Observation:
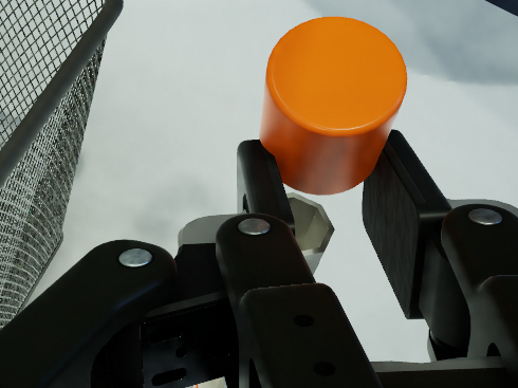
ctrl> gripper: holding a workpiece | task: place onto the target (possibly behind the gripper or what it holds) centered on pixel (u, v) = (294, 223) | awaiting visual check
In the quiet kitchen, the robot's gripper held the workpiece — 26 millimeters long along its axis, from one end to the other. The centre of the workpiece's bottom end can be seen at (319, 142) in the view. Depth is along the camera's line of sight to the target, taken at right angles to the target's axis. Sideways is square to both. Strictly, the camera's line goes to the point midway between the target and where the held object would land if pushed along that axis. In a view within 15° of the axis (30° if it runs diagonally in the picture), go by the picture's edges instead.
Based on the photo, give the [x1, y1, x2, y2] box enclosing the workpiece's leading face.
[258, 90, 379, 197]
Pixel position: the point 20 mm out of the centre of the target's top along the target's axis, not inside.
(316, 168)
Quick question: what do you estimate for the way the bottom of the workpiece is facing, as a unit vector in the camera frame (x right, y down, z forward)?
[0.05, 0.39, 0.92]
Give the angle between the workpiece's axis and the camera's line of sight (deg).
28.3 degrees
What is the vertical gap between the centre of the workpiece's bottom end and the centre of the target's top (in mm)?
30.7 mm
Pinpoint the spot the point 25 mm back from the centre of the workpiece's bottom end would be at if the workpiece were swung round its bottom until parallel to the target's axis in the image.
(354, 47)
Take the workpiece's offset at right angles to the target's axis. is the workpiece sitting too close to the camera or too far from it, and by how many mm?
too close to the camera, 3.4 mm
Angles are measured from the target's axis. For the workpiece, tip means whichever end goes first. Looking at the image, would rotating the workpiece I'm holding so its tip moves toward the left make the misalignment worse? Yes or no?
No
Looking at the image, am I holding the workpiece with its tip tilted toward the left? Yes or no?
No
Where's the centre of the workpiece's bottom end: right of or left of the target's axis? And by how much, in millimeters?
left, 1.4 mm
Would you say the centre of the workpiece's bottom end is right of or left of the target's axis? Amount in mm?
left, 1.4 mm
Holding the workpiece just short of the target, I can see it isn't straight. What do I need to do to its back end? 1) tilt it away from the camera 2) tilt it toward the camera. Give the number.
1
